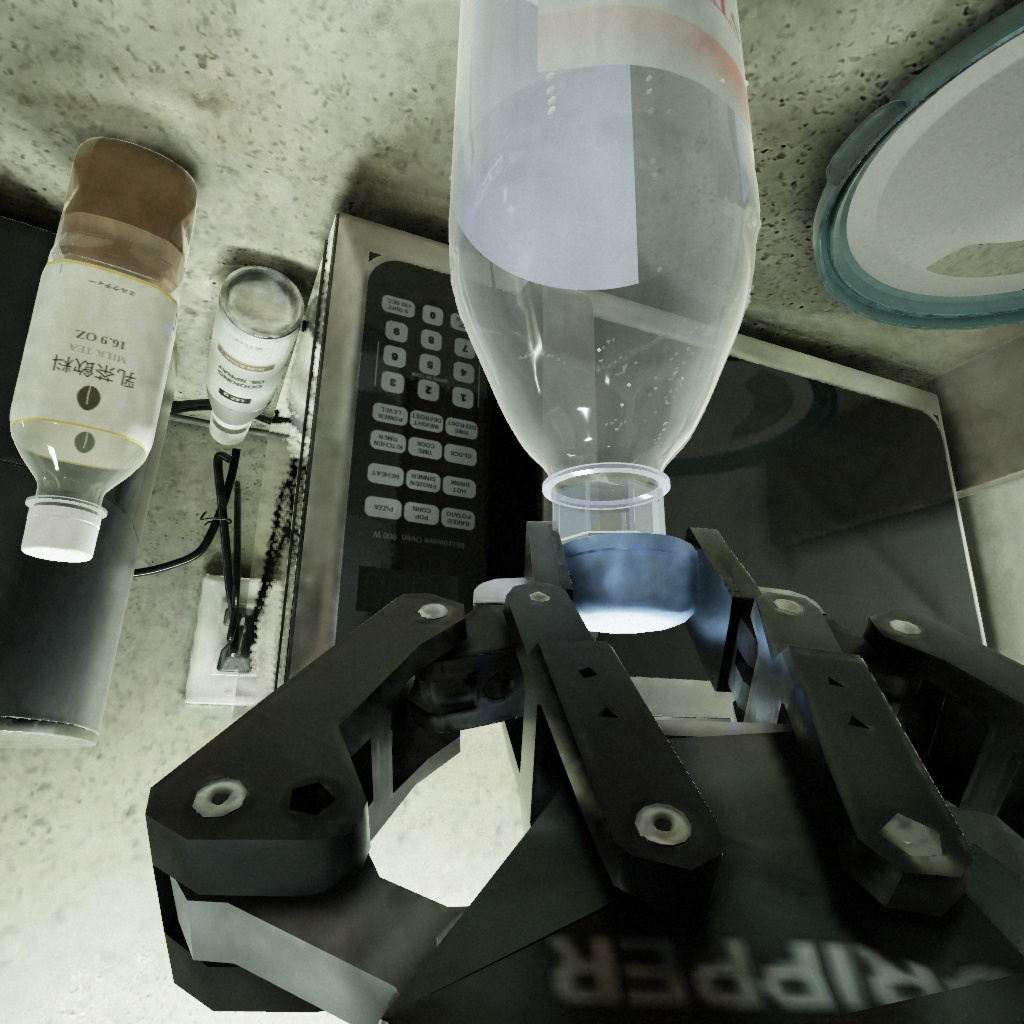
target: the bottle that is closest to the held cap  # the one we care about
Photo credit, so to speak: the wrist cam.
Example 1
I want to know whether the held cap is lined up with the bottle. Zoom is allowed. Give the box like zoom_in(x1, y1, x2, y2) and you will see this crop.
zoom_in(480, 410, 740, 670)
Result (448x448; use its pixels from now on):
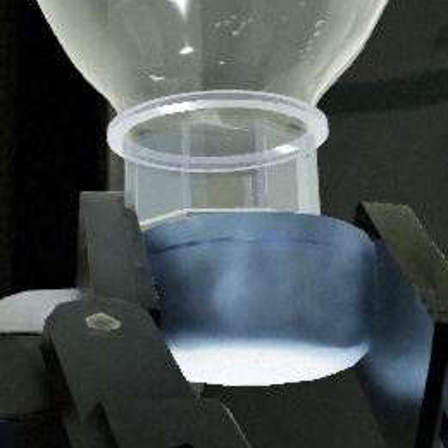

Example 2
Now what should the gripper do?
Swing the held cap's tail end 3° away from the camera, pivoting on its leading end. Move the held cap 0.33 cm left. Then push it straight on.

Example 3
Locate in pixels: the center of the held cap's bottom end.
[246, 247]

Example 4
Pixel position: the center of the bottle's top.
[221, 236]

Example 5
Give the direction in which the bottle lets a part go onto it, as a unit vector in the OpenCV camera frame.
[0.02, -0.95, 0.31]

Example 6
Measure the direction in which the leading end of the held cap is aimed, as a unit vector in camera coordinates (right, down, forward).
[0.02, -0.93, 0.36]

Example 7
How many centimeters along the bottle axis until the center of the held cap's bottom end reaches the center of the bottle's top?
0.16 cm

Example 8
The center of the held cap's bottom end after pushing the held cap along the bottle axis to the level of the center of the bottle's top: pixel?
[245, 235]
